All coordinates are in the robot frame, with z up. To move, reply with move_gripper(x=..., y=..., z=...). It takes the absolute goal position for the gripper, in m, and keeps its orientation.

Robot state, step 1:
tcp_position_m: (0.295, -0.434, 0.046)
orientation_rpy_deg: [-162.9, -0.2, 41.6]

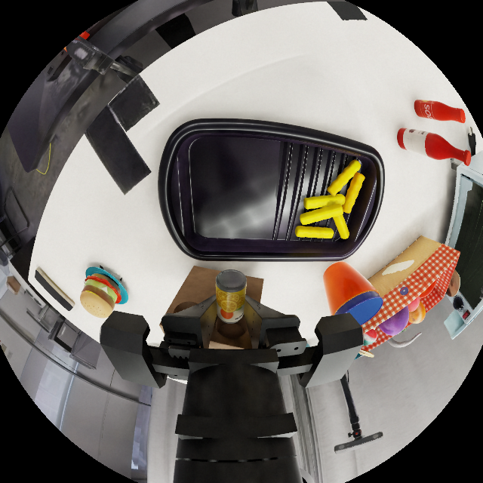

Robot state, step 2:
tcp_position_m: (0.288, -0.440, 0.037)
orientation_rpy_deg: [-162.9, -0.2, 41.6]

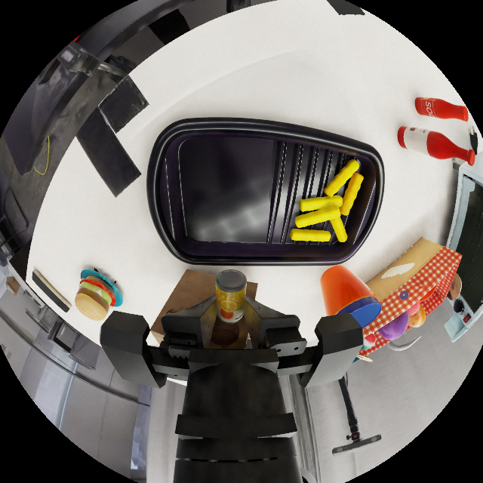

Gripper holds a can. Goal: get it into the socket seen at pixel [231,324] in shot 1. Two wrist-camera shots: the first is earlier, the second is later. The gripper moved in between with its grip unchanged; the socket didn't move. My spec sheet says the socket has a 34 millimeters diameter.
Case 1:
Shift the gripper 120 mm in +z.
move_gripper(x=0.288, y=-0.440, z=0.157)

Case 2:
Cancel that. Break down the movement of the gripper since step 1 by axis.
(-0.007, -0.006, -0.009)
